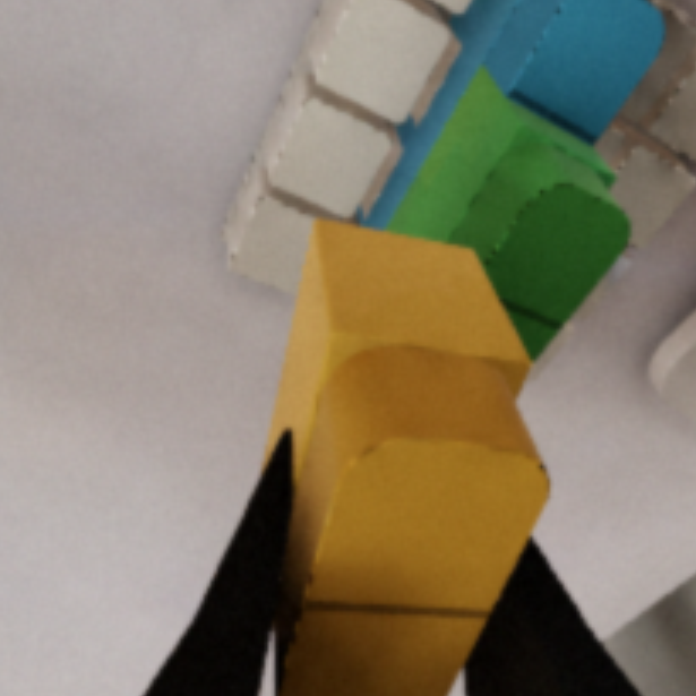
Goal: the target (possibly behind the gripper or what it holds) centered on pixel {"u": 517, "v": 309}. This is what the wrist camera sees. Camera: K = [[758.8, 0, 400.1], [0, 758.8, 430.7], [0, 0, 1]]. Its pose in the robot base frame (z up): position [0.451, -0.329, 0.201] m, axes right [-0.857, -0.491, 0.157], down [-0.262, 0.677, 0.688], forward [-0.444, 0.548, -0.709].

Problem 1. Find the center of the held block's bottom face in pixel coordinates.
[356, 377]
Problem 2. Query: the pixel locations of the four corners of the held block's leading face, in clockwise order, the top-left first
[313, 216], [475, 248], [389, 498], [257, 485]
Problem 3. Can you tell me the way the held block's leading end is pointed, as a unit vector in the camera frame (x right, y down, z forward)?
[-0.15, -0.62, 0.77]
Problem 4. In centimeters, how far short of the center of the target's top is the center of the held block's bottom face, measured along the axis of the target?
2.29 cm
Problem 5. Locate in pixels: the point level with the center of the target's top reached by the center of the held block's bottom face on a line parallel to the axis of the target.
[344, 311]
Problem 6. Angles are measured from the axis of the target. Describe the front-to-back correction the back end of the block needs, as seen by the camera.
Leaning away from the camera
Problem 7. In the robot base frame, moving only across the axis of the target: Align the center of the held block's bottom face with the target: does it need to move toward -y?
Yes
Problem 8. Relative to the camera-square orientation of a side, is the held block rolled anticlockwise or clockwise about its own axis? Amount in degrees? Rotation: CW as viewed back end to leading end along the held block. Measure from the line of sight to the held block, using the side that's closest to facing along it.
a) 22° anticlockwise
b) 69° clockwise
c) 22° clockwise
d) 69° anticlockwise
c
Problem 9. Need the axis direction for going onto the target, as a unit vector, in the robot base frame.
[0.00, 0.00, -1.00]
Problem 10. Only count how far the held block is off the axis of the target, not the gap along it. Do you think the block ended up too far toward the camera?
Yes
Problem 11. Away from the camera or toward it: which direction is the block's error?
Toward the camera.
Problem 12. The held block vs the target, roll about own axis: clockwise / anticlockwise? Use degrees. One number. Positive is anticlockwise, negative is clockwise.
+14
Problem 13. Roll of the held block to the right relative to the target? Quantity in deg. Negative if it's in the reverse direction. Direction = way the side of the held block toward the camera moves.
-14
